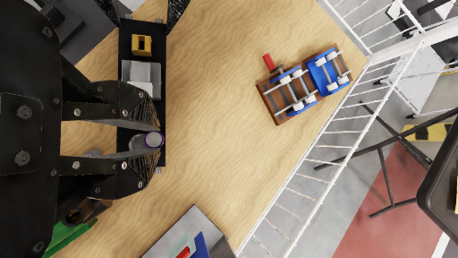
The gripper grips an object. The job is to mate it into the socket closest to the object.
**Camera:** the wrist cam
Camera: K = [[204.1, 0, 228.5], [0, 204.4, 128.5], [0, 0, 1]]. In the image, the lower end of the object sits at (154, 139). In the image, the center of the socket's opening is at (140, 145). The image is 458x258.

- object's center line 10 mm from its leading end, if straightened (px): (153, 139)
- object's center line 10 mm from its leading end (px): (153, 139)
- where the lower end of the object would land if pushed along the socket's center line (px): (155, 139)
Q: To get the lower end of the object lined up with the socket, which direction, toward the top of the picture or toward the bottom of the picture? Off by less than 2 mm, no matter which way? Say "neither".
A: down
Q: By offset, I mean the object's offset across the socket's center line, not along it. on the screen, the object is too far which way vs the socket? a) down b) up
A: b
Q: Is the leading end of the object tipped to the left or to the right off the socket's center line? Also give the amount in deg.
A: 0.5 deg left
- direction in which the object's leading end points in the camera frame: [-0.27, 0.06, 0.96]
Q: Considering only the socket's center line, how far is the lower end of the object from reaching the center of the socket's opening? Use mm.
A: Unclear when looking along the axis: probably 0 to 11 mm. A look from the side would help.
